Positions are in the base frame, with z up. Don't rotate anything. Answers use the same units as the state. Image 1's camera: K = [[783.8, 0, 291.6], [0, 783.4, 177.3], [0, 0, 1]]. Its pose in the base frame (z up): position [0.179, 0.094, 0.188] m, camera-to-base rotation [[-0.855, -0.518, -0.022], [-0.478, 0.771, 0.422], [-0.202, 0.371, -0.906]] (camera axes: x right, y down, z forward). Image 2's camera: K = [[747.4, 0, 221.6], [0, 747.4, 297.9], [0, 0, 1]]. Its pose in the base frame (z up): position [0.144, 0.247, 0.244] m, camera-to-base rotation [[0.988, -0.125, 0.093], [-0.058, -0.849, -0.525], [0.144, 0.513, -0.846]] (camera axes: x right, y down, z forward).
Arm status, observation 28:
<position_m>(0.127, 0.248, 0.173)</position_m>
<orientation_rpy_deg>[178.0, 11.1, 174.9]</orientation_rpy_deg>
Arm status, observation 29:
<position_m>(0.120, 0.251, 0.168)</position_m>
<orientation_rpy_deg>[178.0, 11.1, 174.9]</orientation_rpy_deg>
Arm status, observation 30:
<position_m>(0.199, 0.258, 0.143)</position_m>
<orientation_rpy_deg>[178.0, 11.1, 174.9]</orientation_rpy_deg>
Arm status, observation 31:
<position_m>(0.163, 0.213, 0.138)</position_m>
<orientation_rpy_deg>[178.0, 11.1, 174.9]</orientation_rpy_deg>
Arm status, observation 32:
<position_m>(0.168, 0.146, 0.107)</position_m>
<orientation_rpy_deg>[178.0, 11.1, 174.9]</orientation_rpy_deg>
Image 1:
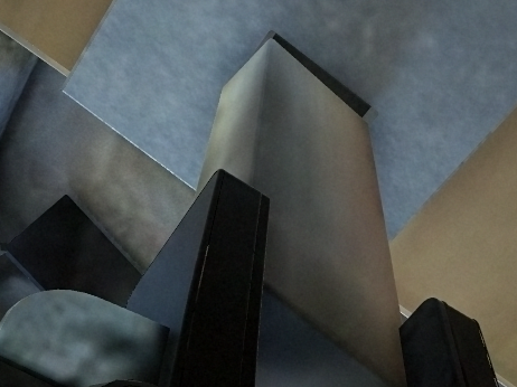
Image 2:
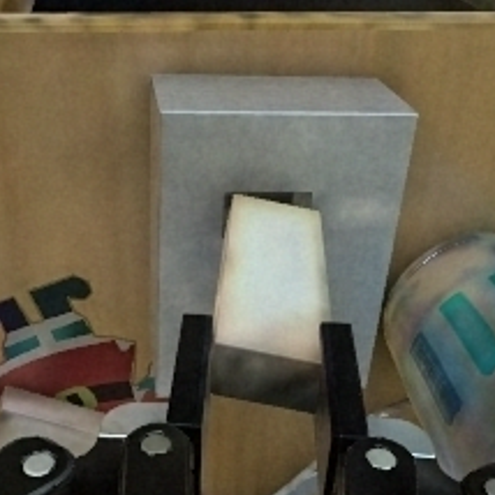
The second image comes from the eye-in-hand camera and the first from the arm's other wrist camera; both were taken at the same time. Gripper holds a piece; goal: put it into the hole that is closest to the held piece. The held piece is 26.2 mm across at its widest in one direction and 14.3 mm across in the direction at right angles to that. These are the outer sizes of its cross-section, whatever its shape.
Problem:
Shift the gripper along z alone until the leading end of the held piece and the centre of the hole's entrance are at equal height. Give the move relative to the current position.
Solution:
(0.000, 0.000, -0.005)
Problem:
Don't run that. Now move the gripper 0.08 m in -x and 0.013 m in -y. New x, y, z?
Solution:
(0.088, 0.133, 0.107)
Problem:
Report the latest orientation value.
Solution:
[178.0, 11.1, 174.9]
